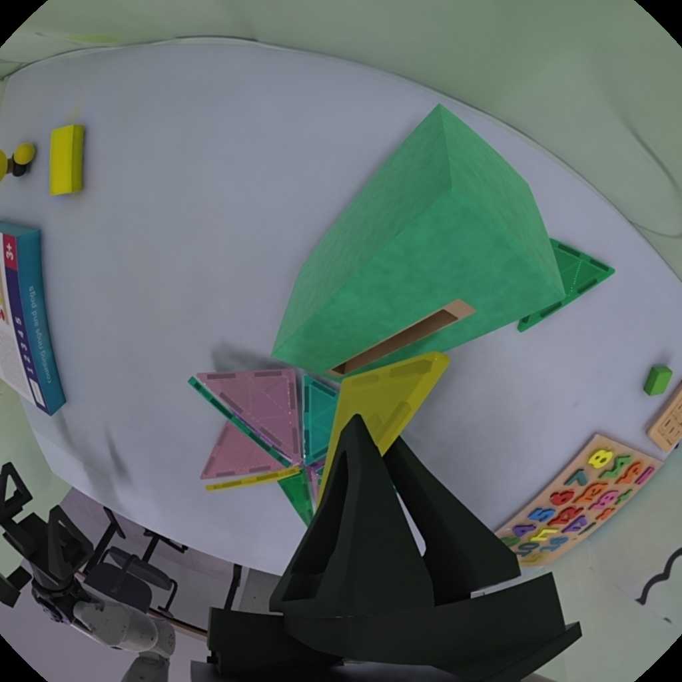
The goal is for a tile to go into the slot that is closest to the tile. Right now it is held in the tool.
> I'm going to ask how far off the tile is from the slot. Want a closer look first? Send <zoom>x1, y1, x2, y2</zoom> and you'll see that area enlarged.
<zoom>300, 250, 580, 530</zoom>
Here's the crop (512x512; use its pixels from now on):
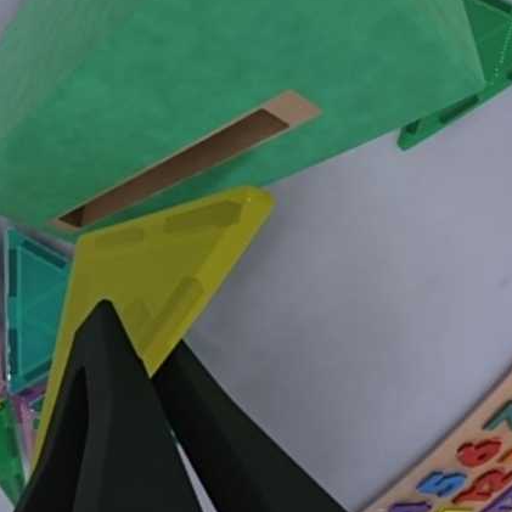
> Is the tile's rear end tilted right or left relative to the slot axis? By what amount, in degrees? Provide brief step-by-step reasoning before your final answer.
Leading end at (152, 219)
20 mm back along its center line: (136, 313)
If it were straight, that would be at (138, 311)
The difference has a component of 1.3 px left
At about 5.01 px/mm, that's 1.3 / 5.01 = 0.3 mm
Its rear end leans asin(0.3 / 20) = 1° that way, so its leading end points right
Final answer: Left, 1°
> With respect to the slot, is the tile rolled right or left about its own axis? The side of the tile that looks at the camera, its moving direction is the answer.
Left
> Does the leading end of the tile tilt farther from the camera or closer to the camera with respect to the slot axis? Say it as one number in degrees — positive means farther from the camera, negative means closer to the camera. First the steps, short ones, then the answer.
Leading end at (152, 219)
20 mm back along its center line: (136, 313)
If it were straight, that would be at (138, 311)
The difference has a component of 3.6 px farther from the camera
At about 1.17 px/mm, that's 3.6 / 1.17 = 3.1 mm
Its rear end leans asin(3.1 / 20) = 9° that way, so its leading end points closer to the camera
Final answer: -9
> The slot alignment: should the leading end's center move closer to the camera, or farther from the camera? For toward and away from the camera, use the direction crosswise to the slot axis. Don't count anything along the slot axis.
Closer
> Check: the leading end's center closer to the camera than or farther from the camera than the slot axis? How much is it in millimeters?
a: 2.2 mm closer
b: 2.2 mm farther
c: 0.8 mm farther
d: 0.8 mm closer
b
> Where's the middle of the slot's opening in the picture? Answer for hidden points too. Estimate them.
(149, 182)
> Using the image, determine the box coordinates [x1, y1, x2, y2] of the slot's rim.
[56, 107, 291, 228]
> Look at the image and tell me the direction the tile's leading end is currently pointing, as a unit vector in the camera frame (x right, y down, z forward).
[0.20, -0.93, 0.31]
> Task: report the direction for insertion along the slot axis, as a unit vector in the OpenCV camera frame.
[0.19, -0.87, 0.45]
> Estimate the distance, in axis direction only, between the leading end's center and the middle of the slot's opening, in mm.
7.1 mm
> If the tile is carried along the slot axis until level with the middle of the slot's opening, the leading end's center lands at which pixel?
(157, 188)
